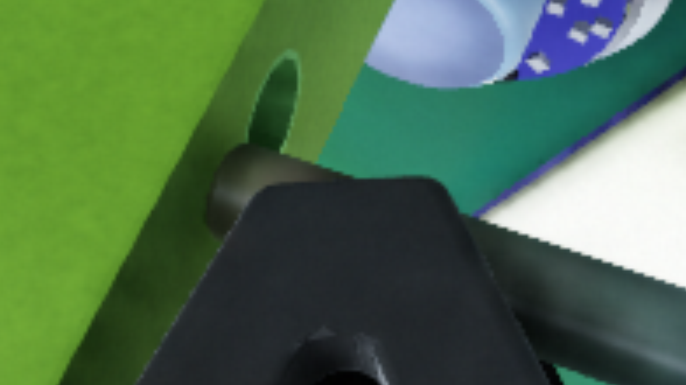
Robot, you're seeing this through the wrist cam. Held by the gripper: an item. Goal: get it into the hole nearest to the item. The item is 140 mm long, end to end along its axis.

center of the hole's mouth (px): [272, 118]
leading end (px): [226, 189]
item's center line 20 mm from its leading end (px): [455, 268]
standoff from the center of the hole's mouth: 1 mm
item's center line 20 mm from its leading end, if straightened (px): [463, 265]
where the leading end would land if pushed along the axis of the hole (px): [213, 184]
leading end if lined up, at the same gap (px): [284, 121]
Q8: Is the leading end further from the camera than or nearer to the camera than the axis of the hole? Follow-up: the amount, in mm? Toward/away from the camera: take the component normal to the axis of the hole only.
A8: 10 mm nearer
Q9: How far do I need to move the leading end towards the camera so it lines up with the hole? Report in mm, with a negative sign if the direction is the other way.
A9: -10
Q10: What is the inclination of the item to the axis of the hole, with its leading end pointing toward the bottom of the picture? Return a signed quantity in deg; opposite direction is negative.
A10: -1.1
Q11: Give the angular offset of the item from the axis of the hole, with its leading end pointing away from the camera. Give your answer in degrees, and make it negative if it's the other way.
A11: 5.9
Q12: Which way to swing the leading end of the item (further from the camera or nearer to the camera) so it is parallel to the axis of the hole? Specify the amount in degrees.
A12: 5.9 degrees nearer
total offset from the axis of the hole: 12 mm
